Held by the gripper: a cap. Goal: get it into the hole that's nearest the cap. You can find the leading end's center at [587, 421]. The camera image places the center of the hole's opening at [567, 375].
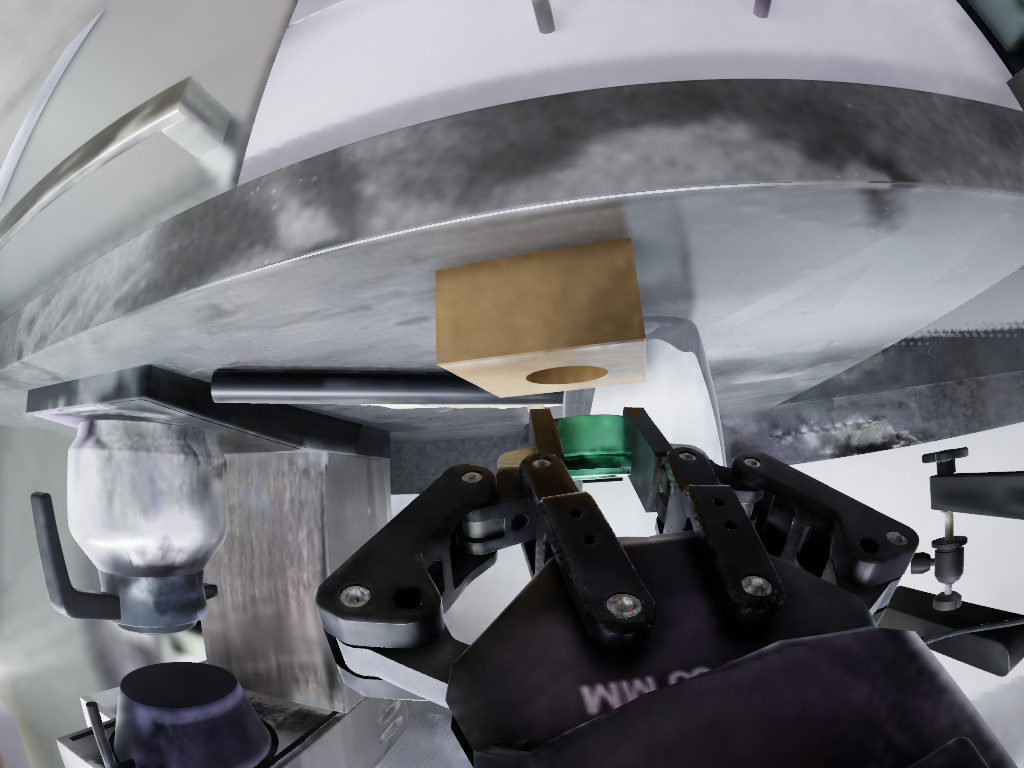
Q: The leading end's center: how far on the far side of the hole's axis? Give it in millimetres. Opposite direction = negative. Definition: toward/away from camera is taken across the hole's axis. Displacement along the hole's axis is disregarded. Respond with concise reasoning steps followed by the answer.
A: Leading end at [587, 421], hole at [567, 375]
Gap along the axis ≈ 20.8 mm
Pushed straight in, it lands at [582, 365]
Its miss has a component of 9.1 px towards the camera
Scale that way ≈ 0.58 px/mm
Offset = 9.1 / 0.58 = 15.7 mm
Answer: -15.7

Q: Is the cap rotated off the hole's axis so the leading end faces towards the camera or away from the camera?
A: Away

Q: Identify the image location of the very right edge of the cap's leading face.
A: [629, 418]

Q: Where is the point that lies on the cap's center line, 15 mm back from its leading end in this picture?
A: [589, 463]

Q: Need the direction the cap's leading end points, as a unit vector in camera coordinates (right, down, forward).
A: [-0.03, -0.97, 0.25]

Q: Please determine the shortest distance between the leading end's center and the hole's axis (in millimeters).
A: 16.9 mm

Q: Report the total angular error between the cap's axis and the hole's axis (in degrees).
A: 3°
